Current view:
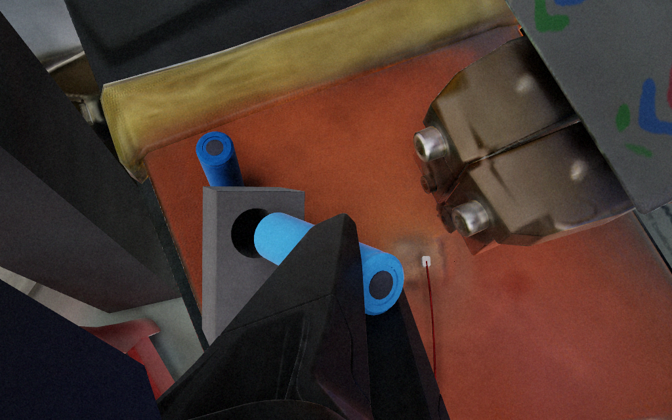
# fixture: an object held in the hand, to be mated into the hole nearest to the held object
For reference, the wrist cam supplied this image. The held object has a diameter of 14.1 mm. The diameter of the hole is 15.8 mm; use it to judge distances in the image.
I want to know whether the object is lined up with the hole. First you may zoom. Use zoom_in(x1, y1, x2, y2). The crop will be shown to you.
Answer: zoom_in(210, 180, 330, 300)
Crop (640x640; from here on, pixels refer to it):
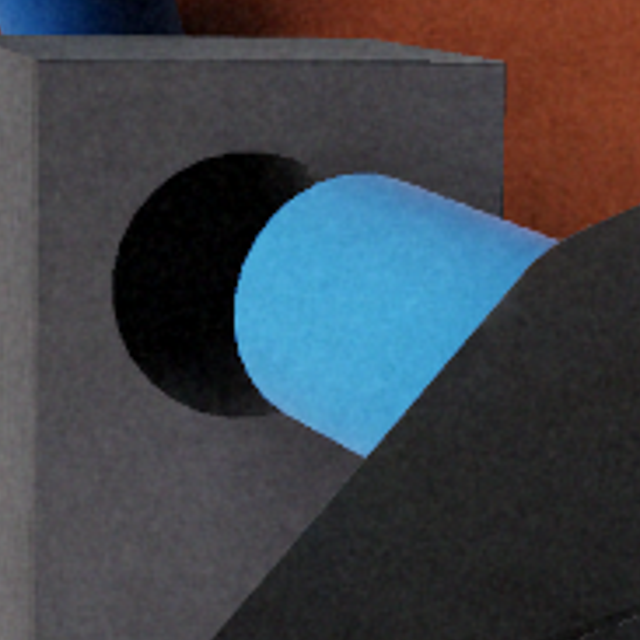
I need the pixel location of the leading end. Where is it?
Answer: [344, 297]
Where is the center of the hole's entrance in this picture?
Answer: [246, 285]
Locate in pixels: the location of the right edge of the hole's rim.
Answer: [377, 279]
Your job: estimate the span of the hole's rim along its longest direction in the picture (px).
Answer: 269 px
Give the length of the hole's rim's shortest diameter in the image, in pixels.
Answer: 259 px
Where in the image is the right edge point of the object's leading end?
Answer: [456, 284]
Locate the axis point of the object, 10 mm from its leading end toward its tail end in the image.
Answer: [434, 339]
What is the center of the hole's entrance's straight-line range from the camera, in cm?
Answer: 17.4 cm
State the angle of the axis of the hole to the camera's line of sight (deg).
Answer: 15°
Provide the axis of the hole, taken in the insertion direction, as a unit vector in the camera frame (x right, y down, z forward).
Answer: [-0.36, -0.08, 0.93]
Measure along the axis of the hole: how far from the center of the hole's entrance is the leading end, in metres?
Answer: Unclear from nearly end-on: probably 0.0020 to 0.0200 m. A side view would settle it.
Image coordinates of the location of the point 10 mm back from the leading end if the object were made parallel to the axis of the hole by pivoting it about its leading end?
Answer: [392, 321]
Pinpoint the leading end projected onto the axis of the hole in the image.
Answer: [301, 316]
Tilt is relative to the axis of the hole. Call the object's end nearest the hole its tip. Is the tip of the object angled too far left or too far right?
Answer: Too far left
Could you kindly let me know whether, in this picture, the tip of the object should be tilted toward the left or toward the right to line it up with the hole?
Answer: The tip should be tilted toward the right.
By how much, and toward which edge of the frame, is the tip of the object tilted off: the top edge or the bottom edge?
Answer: 6° toward the top edge
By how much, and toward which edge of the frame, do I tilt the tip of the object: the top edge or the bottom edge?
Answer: 6° toward the bottom edge
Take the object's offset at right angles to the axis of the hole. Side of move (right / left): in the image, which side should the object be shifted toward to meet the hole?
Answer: Left
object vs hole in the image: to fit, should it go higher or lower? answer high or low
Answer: low
